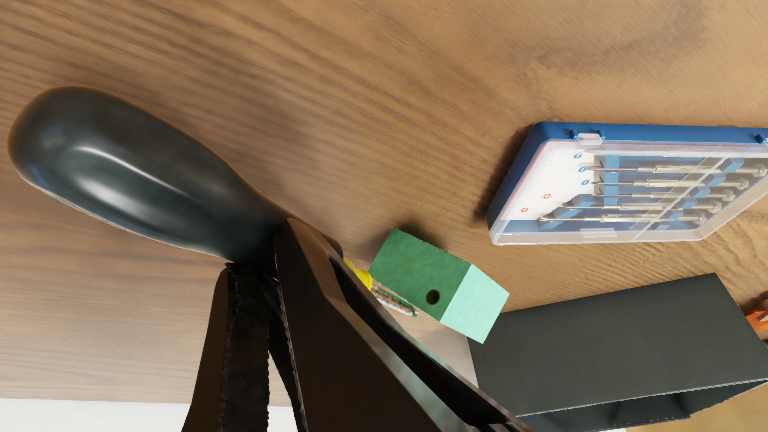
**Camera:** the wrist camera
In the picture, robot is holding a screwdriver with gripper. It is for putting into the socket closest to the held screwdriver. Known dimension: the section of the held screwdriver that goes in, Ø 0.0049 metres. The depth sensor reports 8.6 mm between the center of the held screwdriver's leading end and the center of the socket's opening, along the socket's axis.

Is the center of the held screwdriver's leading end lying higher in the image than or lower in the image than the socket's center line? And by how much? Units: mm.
9.9 mm lower
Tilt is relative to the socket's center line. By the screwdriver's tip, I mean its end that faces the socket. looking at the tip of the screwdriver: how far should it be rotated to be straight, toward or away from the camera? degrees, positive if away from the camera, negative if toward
-7.1°
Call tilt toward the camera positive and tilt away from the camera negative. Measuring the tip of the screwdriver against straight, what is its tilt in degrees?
-7.1°
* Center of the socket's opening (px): (432, 297)
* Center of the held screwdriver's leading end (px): (417, 314)
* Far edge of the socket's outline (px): (427, 294)
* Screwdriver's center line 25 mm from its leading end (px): (390, 300)
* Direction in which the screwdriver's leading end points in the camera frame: [0.49, 0.40, 0.77]
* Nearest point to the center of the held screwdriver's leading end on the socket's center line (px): (423, 291)
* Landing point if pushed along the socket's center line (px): (427, 318)
